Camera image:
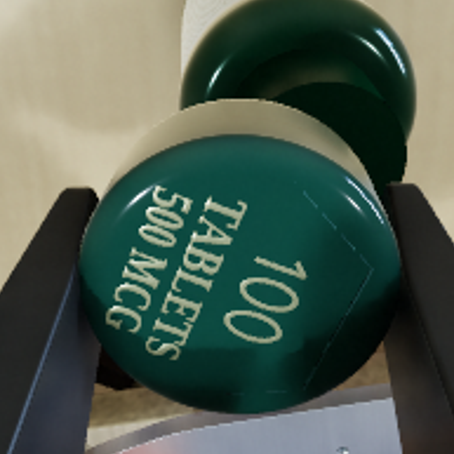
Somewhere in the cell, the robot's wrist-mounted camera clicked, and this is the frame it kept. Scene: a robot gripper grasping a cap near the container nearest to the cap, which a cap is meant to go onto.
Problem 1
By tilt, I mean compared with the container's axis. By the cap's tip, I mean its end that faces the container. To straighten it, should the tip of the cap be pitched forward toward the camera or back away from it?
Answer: The tip should be pitched forward toward the camera.
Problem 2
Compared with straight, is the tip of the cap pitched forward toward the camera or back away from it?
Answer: The tip is pitched back away from the camera.
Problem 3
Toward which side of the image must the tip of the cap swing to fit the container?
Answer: Left
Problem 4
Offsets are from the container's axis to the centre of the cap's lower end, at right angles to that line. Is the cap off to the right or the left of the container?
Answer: It's off to the left.
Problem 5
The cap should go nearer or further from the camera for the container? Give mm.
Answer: Further, 5.0 mm.
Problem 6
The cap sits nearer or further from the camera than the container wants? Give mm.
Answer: Nearer, 5.0 mm.
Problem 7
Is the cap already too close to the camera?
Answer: Yes
